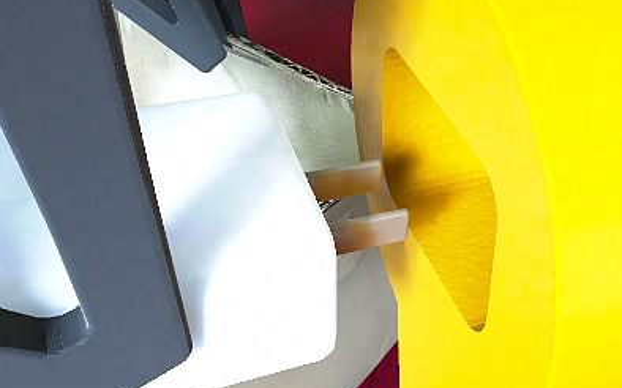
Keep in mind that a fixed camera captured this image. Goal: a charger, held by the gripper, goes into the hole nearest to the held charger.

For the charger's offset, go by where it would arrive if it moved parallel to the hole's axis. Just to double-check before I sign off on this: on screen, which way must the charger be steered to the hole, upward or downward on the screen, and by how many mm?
Upward, 1.0 mm
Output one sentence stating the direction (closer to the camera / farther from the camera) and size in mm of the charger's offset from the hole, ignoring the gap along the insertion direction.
The charger is 2.3 mm farther from the camera.
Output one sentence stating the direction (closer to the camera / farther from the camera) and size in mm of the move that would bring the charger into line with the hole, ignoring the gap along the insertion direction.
Move it 2.3 mm closer to the camera.
